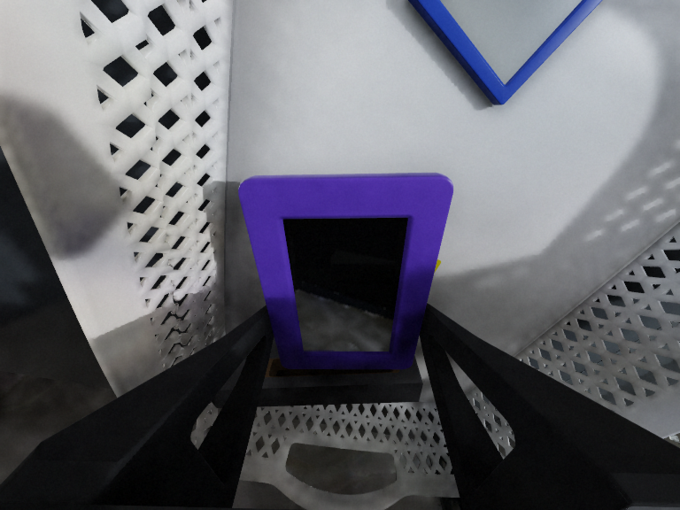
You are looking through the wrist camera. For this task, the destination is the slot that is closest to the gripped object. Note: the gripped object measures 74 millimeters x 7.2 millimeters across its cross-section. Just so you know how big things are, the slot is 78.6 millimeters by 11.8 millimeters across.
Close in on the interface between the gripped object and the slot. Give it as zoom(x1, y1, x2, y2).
zoom(140, 130, 500, 490)
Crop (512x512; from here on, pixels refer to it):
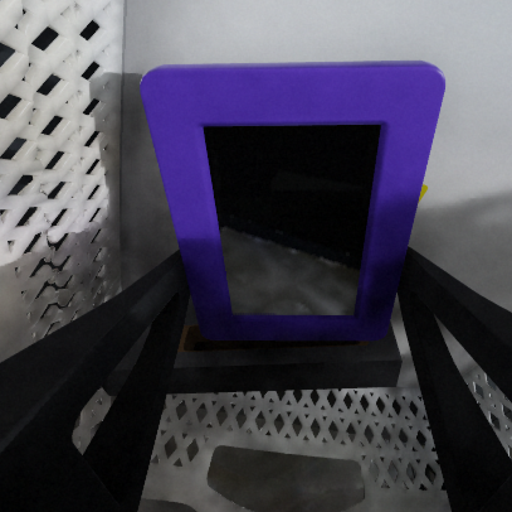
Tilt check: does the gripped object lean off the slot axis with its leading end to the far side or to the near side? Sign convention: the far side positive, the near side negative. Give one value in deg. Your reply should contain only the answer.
-2
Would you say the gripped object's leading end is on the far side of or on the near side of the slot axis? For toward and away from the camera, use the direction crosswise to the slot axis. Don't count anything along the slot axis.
Near side
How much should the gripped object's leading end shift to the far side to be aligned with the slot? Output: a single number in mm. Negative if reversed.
9
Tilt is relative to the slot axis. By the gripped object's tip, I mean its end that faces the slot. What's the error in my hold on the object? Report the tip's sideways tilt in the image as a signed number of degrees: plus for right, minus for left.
-4°
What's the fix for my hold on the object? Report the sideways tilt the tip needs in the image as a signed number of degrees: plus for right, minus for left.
4°
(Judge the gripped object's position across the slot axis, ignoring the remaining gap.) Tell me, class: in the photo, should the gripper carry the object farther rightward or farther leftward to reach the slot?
It should carry it farther leftward.
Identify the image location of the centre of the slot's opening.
[271, 334]
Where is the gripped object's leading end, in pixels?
[293, 333]
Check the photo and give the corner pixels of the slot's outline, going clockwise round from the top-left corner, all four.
[188, 326], [356, 319], [361, 344], [182, 351]
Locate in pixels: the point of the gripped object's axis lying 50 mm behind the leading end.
[292, 241]
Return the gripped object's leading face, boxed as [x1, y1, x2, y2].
[205, 325, 381, 342]
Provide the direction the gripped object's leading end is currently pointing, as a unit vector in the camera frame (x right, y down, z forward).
[0.02, 0.86, 0.51]
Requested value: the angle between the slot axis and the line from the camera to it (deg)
31°
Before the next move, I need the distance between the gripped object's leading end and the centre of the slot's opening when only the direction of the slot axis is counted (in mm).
12 mm
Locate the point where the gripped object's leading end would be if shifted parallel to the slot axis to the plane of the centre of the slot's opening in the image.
[294, 350]
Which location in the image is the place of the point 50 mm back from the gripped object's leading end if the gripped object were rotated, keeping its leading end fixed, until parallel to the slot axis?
[283, 246]
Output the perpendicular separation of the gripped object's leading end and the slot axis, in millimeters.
13 mm
